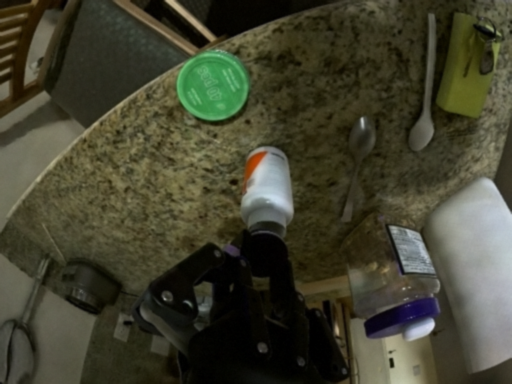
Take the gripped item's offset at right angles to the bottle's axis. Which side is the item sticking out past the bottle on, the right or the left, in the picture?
left
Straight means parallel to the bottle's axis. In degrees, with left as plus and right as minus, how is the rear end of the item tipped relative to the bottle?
-8°
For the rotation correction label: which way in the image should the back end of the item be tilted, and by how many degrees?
Left, 8°
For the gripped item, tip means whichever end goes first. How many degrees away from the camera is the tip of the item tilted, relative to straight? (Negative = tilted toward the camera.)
29°
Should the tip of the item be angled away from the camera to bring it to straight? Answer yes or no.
no
